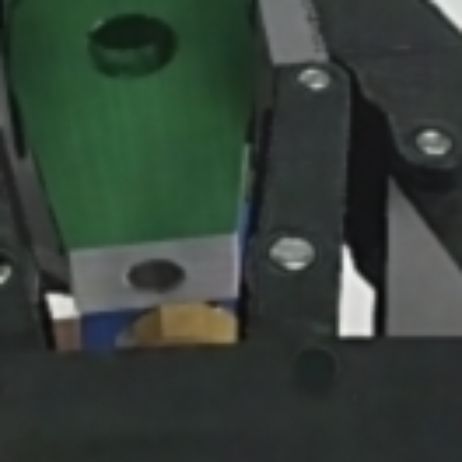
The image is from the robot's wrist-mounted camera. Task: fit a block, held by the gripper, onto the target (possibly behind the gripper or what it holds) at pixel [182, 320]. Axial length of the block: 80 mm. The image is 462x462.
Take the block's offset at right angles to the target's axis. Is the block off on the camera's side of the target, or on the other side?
the camera's side
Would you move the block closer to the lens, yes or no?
No
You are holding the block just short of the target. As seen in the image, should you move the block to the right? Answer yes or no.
Yes
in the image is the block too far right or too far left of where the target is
too far left
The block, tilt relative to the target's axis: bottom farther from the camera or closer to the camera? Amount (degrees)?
0°
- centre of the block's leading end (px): (151, 256)
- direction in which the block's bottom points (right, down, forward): [0.12, 0.70, 0.70]
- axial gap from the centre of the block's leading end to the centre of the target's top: 26 mm
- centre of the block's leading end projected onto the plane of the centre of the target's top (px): (161, 339)
